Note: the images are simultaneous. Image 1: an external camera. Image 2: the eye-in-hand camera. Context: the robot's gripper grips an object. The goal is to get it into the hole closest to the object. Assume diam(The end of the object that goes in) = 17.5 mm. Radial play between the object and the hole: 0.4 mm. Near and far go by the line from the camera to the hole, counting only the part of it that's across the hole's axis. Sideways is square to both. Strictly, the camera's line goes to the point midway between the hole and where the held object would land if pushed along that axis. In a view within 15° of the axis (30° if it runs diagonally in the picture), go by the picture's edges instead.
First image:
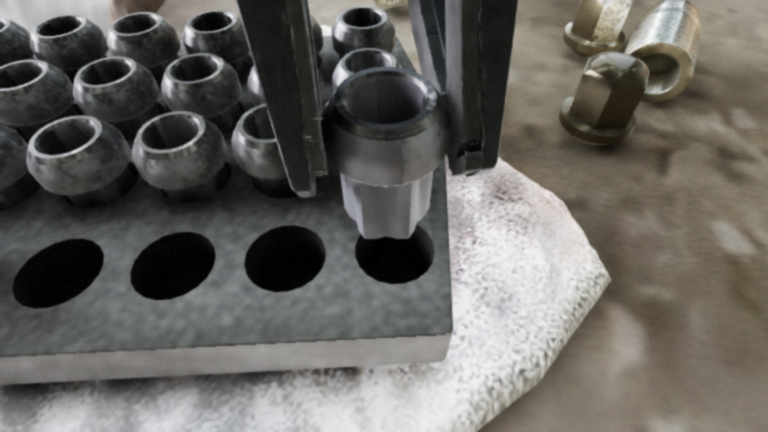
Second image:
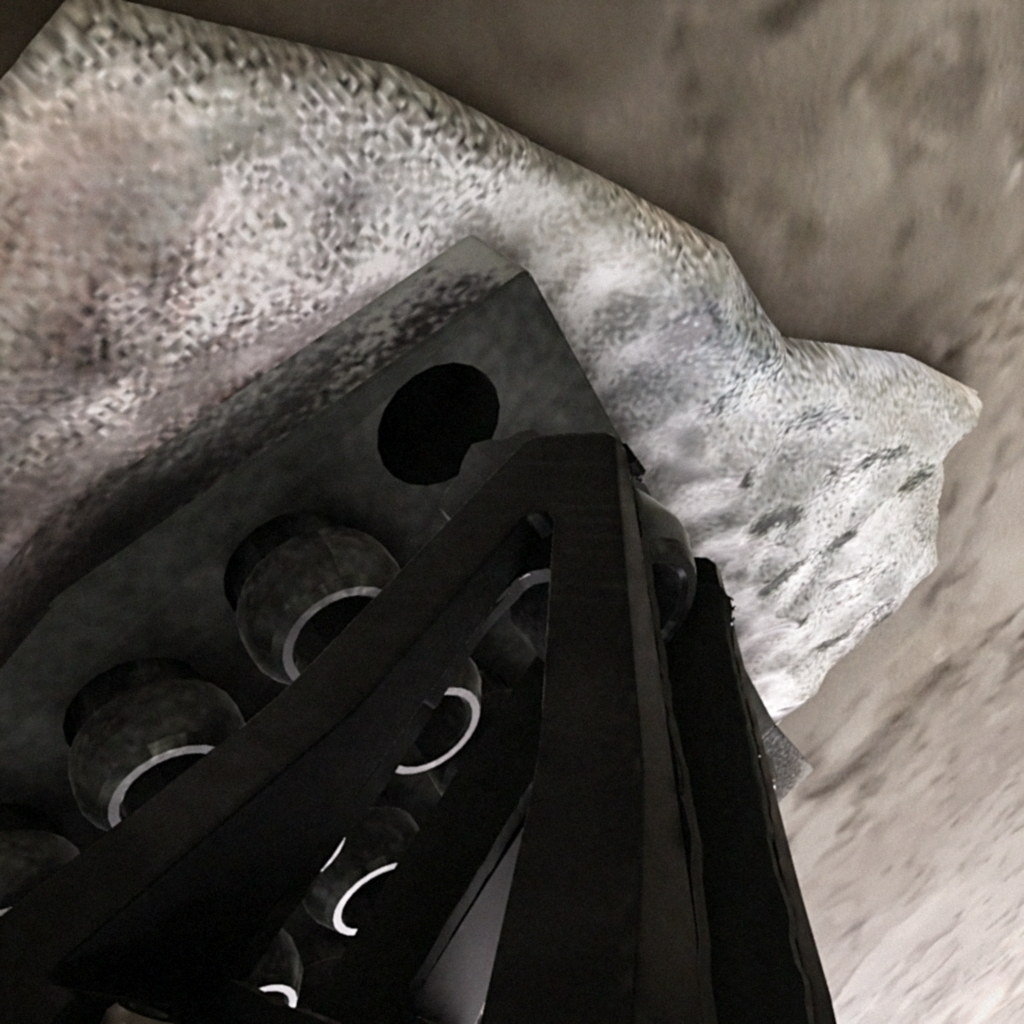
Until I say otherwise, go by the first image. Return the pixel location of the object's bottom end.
[386, 209]
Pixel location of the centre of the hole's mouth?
[394, 249]
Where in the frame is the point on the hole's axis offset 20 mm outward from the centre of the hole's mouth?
[395, 191]
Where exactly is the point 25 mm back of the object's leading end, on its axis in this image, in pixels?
[385, 112]
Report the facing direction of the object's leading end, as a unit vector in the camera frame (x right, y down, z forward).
[0.01, 0.62, 0.79]
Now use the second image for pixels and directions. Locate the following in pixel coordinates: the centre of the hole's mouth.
[439, 425]
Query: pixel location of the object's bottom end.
[497, 487]
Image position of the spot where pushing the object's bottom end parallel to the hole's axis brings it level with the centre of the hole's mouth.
[444, 434]
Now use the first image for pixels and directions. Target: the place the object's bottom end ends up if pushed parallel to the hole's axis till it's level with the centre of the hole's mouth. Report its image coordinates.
[387, 249]
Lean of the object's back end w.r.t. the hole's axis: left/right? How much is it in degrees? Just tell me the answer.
0 degrees
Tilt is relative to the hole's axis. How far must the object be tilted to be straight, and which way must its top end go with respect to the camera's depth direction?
2 degrees, top end away from the camera
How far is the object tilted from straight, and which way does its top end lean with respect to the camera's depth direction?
2 degrees, top end toward the camera
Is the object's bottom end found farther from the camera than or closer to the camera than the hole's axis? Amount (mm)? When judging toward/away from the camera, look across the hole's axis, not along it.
0 mm
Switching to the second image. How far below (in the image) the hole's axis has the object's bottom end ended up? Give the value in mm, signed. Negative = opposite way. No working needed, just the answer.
0
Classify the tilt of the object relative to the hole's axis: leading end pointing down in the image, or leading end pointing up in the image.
down
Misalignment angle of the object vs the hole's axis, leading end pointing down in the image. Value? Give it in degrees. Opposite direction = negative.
+2
